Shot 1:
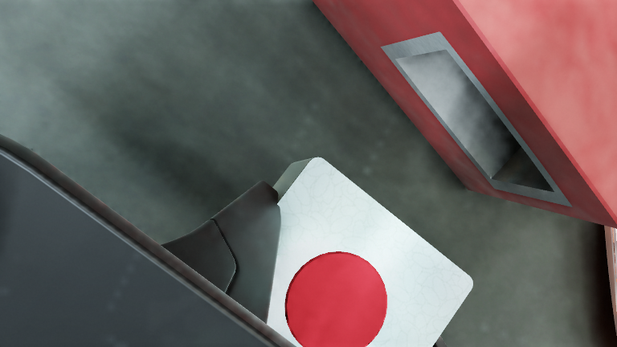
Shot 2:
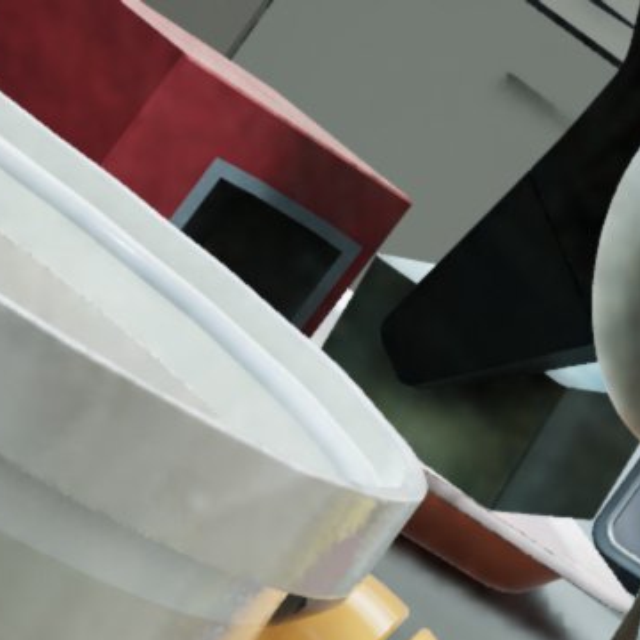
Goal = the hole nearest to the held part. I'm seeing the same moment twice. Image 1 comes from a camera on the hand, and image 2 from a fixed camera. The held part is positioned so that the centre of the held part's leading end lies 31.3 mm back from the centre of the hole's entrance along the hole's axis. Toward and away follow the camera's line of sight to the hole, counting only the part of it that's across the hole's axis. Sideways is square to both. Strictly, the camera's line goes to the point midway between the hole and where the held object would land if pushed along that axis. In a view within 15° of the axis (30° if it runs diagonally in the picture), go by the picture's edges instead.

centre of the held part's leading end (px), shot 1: (379, 215)
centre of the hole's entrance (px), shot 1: (471, 122)
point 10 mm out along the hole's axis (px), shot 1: (441, 153)
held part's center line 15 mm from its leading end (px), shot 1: (334, 277)
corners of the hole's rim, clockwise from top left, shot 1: (394, 59), (447, 49), (556, 192), (490, 178)
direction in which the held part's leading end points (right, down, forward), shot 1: [0.60, -0.79, 0.14]
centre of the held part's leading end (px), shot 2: (394, 323)
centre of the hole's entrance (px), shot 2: (238, 274)
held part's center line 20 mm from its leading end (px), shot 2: (493, 393)
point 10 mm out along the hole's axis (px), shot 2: (279, 308)
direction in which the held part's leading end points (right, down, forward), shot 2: [-0.71, -0.54, 0.46]
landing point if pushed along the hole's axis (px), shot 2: (262, 214)
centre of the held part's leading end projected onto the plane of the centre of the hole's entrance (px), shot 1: (485, 106)
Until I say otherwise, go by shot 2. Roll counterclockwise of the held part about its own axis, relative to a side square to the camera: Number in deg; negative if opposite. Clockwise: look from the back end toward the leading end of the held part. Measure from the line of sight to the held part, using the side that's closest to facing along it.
11
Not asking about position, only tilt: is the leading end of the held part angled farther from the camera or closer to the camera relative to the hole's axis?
closer
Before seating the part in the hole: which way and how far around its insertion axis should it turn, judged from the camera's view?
clockwise 9°
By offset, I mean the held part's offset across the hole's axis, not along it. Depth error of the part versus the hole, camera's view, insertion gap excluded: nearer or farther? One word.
nearer
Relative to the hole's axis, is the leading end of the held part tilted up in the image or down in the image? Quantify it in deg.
4 degrees down
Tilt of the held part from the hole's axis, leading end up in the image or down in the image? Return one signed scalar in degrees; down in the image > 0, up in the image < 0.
4
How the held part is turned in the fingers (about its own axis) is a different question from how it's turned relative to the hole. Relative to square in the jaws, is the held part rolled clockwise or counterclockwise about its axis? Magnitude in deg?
9 degrees counterclockwise
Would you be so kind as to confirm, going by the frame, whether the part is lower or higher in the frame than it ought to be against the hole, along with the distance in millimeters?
Higher, 9.5 mm
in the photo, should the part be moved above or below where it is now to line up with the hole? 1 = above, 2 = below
2
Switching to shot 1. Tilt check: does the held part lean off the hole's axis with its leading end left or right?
left
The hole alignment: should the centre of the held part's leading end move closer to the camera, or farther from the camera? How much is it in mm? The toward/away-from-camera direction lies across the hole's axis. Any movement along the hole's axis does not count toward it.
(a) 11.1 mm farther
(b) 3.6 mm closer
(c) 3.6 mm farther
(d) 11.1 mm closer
a
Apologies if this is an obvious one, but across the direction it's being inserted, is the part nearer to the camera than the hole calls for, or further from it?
nearer
